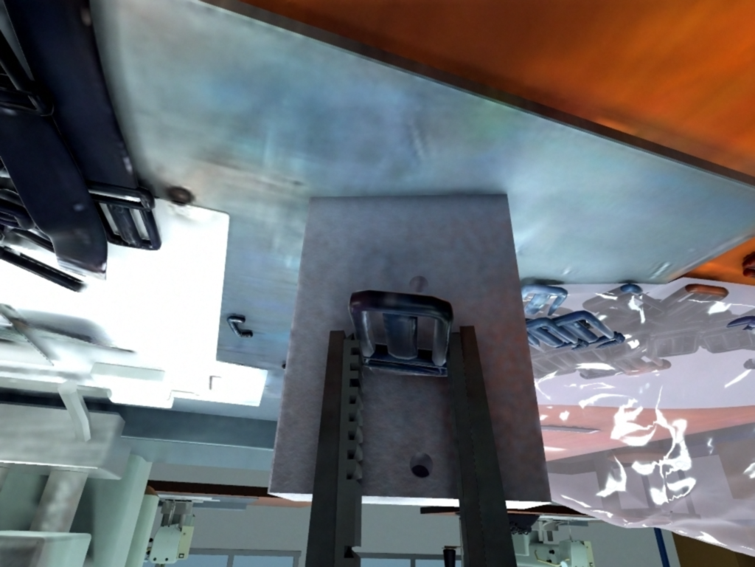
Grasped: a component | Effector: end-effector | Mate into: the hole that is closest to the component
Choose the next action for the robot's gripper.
Twist the component 7 degrees counterclockwise, as seen from its back end. Shift the component 4.8 mm right and 2.0 mm away from the camera. Then push it straight in.

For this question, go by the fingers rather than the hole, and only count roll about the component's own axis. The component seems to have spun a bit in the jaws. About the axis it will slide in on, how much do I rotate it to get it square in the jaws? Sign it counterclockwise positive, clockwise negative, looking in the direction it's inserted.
9°

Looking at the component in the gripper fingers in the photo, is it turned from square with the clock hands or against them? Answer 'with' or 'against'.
with
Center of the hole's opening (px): (420, 365)
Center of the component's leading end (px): (404, 367)
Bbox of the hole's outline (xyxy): [369, 354, 471, 375]
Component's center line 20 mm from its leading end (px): (402, 341)
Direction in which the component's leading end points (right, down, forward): [0.08, 0.50, 0.86]
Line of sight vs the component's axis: 19 degrees
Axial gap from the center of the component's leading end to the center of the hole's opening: 3.5 mm
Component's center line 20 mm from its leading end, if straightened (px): (403, 341)
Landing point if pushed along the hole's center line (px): (404, 370)
